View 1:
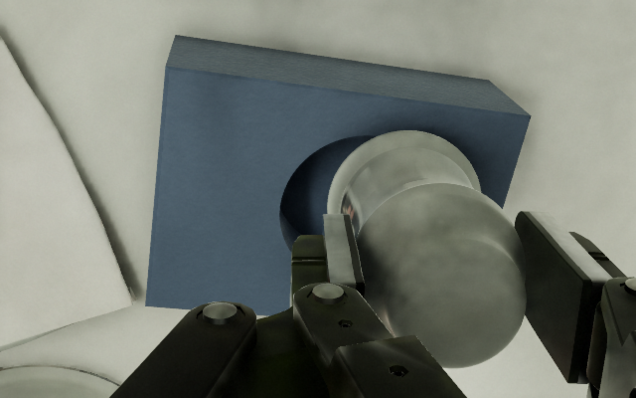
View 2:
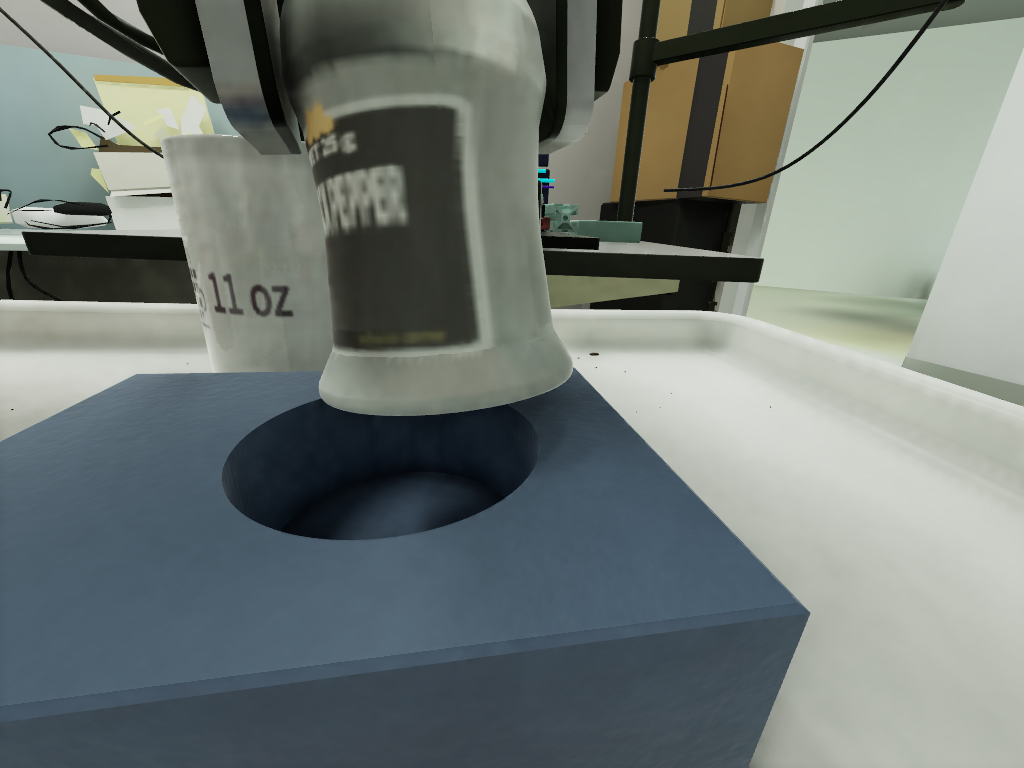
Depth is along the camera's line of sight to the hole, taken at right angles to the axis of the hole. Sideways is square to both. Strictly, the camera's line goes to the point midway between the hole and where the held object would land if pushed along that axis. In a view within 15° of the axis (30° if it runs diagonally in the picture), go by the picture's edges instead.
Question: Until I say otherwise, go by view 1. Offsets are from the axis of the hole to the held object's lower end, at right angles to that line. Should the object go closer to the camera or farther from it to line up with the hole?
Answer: Farther
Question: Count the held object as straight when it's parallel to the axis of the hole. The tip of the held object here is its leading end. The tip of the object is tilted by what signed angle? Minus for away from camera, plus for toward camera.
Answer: -9°
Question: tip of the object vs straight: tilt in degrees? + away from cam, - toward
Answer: +9°
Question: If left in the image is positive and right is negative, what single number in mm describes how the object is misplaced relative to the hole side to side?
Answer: -12 mm
